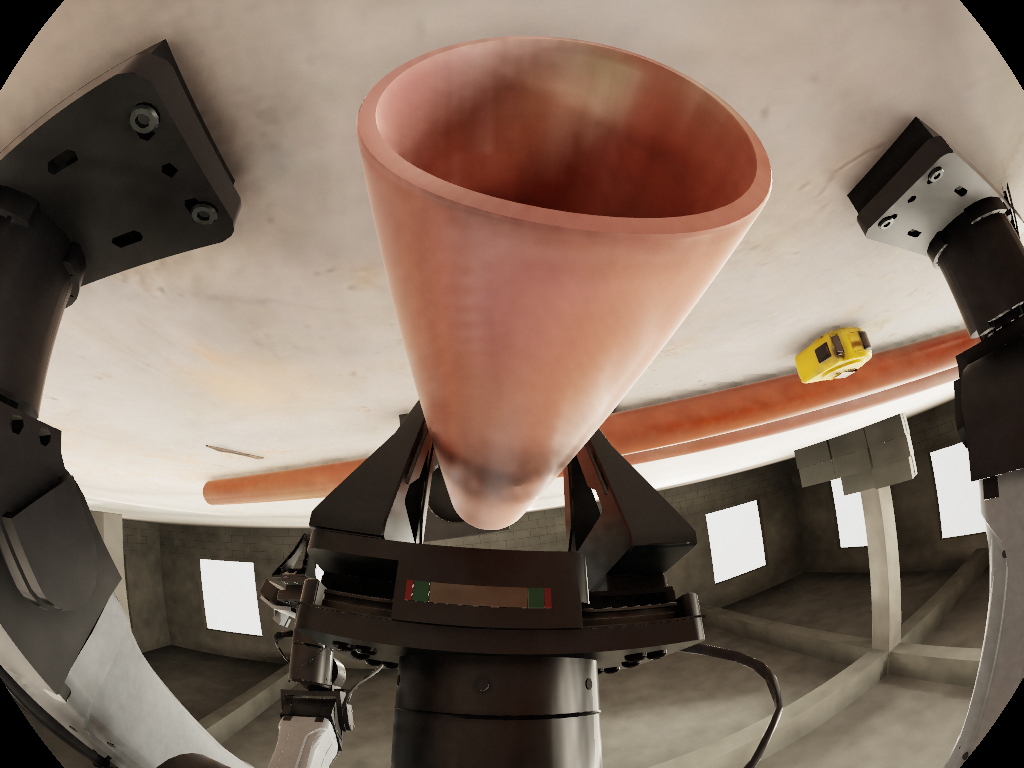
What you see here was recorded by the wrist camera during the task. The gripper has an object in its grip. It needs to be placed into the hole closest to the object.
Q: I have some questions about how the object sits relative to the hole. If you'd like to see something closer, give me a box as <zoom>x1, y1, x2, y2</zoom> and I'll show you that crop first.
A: <zoom>350, 370, 570, 590</zoom>
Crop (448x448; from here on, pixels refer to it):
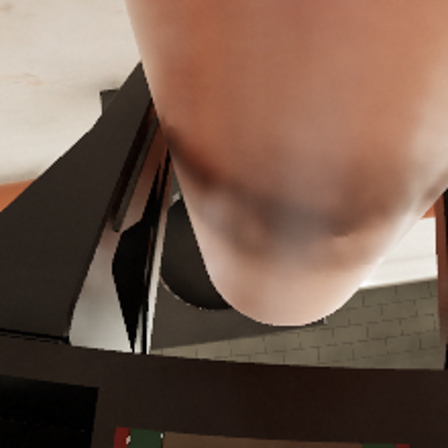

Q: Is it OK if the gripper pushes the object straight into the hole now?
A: Not yet. Tilt the object's rear end 6° toward the bottom of the picture, pivoting on its leading end. Shift the object 31.4 mm to the left and 6.9 mm toward the top of the picture. Then slide it straight in.
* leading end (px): (285, 244)
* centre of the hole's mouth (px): (214, 245)
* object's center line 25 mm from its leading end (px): (289, 229)
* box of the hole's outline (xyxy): [149, 182, 279, 310]
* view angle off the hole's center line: 6°
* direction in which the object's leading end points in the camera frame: [-0.09, 0.43, 0.90]
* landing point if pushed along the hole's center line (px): (281, 261)
